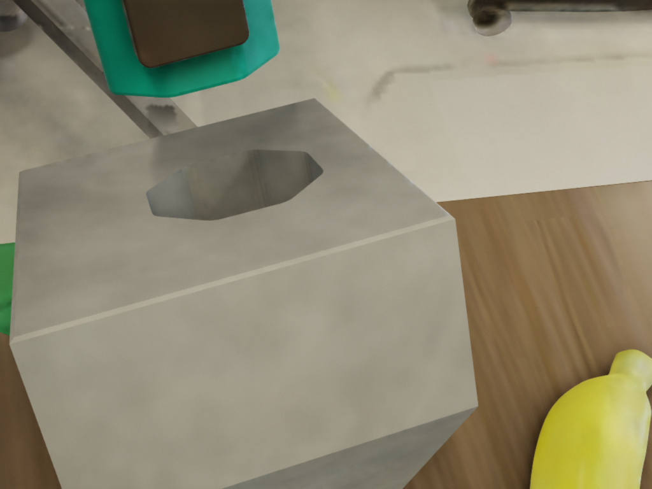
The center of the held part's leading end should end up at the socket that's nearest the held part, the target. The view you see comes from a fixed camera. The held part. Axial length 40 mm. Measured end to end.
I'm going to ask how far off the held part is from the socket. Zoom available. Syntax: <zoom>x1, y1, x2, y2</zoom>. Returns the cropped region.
<zoom>20, 10, 380, 370</zoom>
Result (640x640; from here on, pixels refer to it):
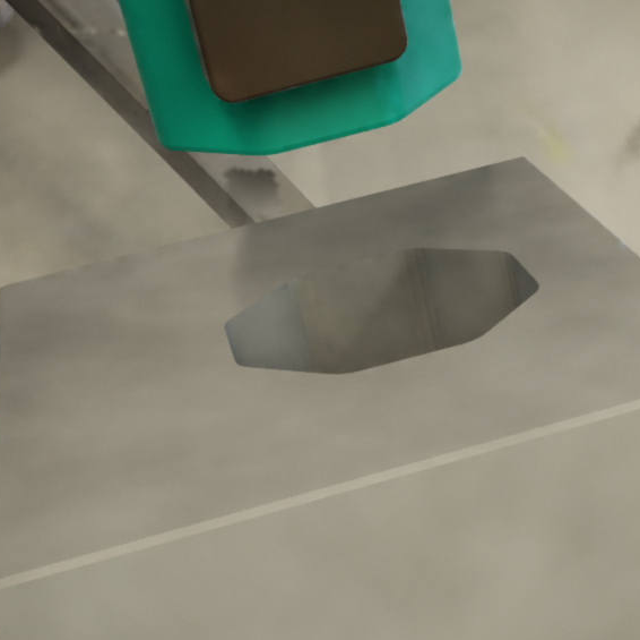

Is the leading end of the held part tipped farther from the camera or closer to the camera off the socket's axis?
farther

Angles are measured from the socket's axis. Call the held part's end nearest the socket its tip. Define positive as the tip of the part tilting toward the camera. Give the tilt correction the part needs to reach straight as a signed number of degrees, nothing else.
5

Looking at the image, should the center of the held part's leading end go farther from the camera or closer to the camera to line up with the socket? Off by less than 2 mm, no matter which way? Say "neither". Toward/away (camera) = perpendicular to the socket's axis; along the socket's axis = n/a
neither

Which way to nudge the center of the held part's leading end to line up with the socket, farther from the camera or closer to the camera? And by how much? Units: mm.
0.2 mm farther
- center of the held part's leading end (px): (305, 95)
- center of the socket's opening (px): (379, 305)
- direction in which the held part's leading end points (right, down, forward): [0.16, 0.85, 0.50]
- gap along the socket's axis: 28.7 mm
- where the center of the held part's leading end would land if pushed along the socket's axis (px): (356, 311)
